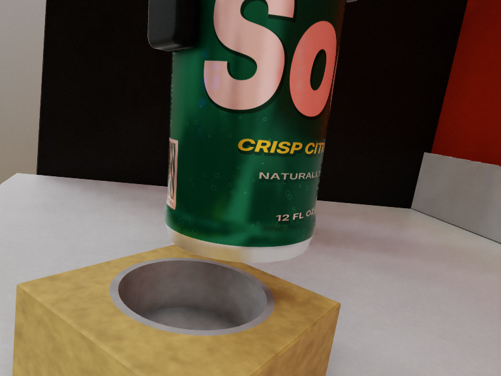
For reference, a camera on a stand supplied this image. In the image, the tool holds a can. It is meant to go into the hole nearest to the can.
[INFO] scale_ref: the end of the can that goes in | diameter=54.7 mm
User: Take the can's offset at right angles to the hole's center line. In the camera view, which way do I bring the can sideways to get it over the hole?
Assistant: To the left

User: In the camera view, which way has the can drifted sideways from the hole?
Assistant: To the right

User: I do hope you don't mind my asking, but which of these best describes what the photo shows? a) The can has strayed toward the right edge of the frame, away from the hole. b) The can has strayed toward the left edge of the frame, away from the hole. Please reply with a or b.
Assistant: a

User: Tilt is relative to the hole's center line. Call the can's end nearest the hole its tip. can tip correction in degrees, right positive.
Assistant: -4
